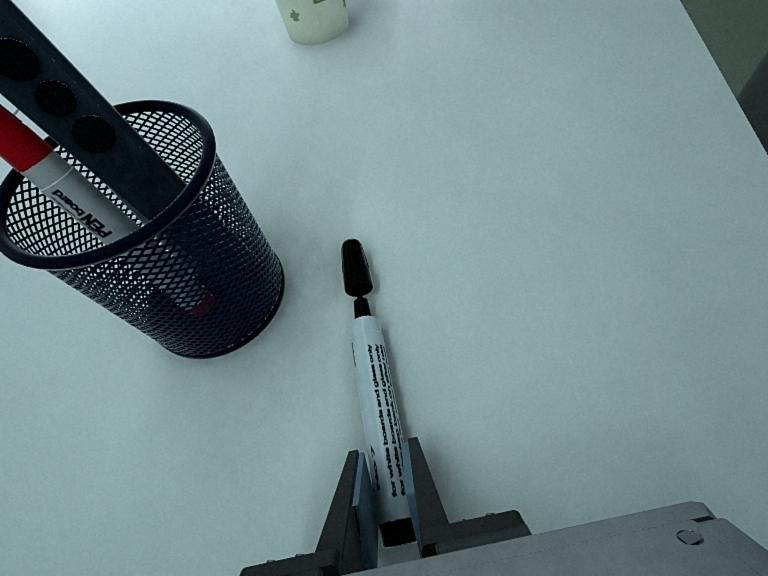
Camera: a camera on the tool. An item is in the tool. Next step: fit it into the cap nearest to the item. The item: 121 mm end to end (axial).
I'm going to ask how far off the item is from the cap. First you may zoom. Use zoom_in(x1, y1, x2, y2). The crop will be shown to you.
zoom_in(310, 260, 410, 360)
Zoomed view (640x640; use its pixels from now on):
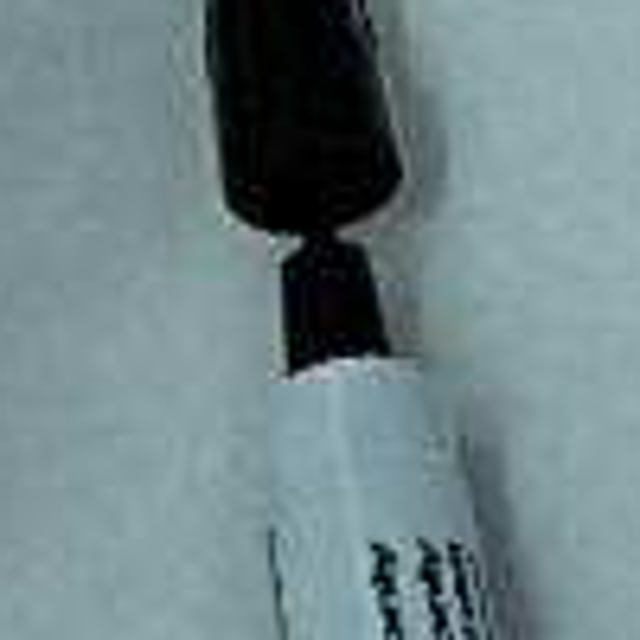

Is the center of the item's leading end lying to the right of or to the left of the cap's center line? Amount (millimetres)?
0.4 mm left

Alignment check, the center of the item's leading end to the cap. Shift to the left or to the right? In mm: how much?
0.4 mm right
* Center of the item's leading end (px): [314, 207]
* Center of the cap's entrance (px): [315, 188]
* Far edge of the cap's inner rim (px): [322, 228]
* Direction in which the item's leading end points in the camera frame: [-0.17, -0.82, 0.55]
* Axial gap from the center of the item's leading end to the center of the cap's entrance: 0.9 mm
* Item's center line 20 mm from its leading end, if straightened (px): [350, 409]
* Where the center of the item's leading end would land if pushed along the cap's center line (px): [312, 198]
